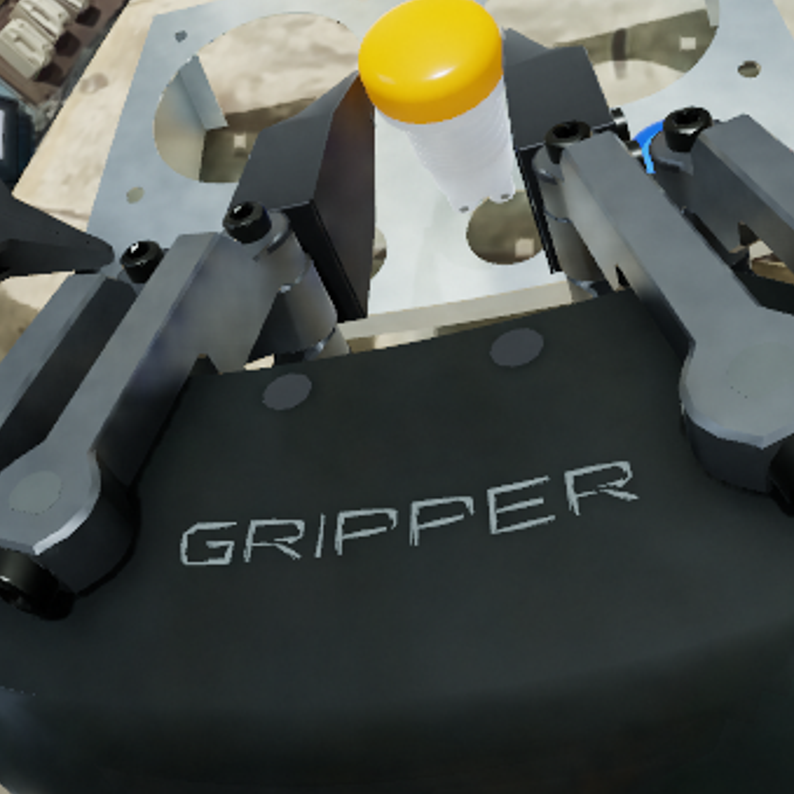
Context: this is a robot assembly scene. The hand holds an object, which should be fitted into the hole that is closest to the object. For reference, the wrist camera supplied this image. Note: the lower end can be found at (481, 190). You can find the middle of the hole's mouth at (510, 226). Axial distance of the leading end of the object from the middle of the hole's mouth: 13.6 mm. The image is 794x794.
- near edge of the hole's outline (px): (524, 261)
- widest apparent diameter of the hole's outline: 92 px
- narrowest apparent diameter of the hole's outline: 74 px
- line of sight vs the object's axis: 37 degrees
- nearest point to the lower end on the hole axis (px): (497, 193)
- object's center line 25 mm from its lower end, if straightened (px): (453, 119)
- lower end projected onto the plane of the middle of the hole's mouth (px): (495, 223)

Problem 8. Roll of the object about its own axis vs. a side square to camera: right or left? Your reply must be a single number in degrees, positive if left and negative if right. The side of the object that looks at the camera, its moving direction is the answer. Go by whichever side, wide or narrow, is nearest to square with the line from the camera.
4

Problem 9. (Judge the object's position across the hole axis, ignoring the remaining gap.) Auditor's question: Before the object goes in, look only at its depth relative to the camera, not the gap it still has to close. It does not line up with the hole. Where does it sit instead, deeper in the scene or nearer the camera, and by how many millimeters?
Deeper in the scene, 2 mm

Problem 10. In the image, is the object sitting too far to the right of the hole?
No

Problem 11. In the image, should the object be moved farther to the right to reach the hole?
Yes

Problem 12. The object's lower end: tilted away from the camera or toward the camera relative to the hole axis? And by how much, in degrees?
away, 1 degree

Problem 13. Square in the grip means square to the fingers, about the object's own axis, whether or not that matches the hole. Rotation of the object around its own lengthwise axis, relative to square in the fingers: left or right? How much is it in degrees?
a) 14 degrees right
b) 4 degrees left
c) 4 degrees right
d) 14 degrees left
c
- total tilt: 1 degree
